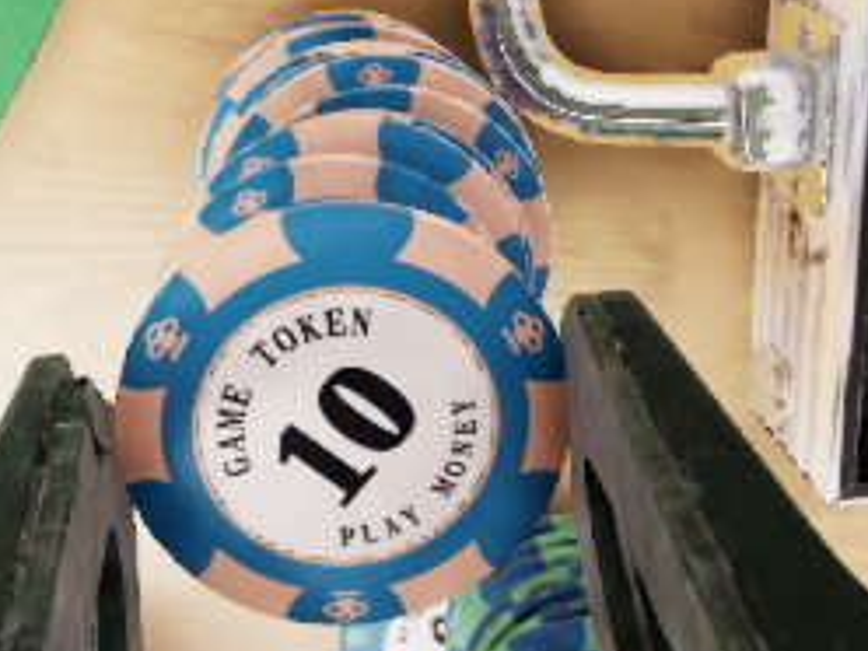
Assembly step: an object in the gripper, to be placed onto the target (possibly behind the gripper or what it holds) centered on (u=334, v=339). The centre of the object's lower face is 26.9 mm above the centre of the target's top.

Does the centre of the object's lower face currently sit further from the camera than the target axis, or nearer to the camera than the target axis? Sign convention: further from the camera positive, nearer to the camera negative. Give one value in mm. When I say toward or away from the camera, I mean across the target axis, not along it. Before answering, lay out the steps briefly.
Leading end at [345, 415], target at [334, 339]
Gap along the axis ≈ 26.9 mm
Pushed straight on, it lands at [329, 306]
Its miss has a component of 33.5 px nearer to the camera
Scale that way ≈ 8.61 px/mm
Offset = 33.5 / 8.61 = 3.9 mm
Final answer: -3.9

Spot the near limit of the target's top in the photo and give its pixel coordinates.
[309, 161]

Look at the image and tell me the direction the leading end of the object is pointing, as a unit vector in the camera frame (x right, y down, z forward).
[-0.08, -0.34, 0.94]

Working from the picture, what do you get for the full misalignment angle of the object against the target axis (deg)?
1
